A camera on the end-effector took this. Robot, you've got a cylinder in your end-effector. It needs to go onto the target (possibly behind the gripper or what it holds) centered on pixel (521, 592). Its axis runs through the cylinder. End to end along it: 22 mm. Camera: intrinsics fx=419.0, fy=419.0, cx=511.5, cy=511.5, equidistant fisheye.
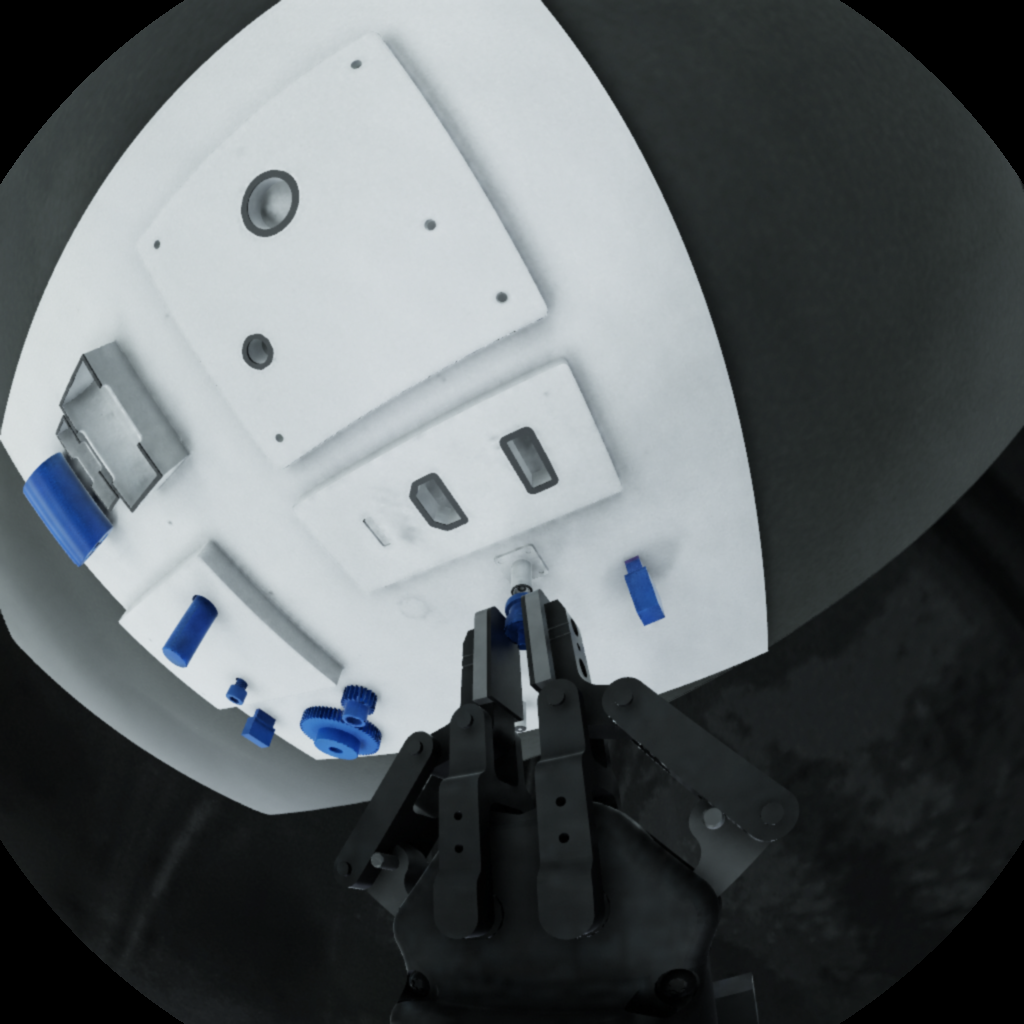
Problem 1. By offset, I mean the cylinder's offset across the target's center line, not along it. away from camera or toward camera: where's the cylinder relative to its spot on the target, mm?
away from camera, 3.0 mm
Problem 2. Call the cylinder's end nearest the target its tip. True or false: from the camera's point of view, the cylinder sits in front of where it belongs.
False
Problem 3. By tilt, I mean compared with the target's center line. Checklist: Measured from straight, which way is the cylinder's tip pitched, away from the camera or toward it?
The tip is pitched 5.9° away from the camera.
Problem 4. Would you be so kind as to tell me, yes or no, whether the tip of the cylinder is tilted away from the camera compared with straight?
Yes
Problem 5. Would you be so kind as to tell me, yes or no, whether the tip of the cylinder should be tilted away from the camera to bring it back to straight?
No
